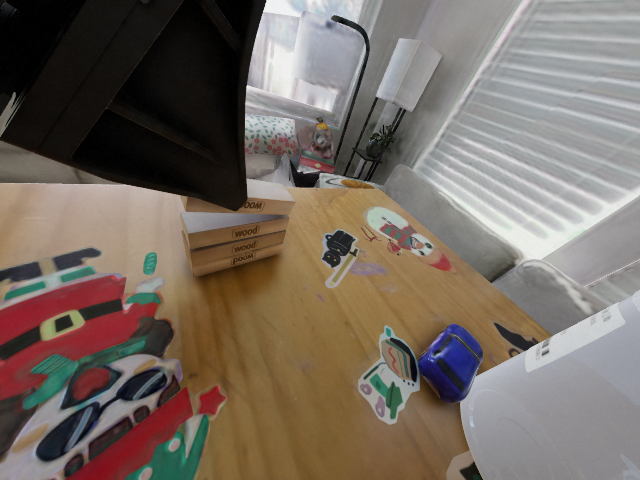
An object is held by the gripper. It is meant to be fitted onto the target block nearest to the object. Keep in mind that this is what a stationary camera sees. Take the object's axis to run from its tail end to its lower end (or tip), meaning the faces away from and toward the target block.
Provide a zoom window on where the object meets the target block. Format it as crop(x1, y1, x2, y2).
crop(140, 150, 320, 330)
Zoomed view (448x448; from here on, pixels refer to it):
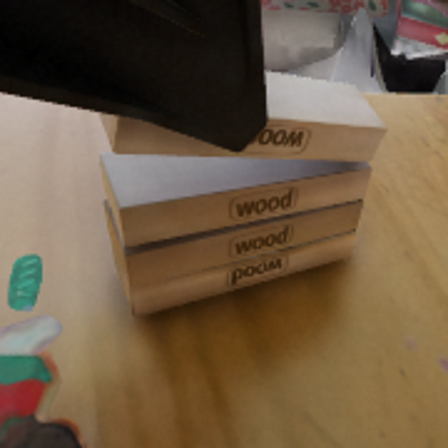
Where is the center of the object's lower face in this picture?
(251, 132)
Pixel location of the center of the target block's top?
(251, 160)
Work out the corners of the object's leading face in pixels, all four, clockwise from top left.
(89, 92), (339, 118), (371, 162), (112, 155)
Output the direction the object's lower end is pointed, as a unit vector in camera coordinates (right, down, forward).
[-0.49, 0.69, 0.53]
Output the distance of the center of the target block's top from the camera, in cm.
16.7 cm
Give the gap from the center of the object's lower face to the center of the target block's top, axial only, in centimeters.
1.02 cm
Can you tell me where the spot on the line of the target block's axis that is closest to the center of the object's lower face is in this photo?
(252, 133)
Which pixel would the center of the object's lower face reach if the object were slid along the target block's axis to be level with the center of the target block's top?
(249, 159)
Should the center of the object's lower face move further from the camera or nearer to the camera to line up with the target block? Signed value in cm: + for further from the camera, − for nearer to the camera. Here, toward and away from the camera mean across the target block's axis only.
-0.03
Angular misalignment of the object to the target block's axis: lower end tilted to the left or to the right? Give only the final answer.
Left
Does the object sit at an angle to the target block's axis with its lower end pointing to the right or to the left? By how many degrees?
Left, 12 degrees
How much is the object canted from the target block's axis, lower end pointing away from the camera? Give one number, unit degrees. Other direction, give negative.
-1
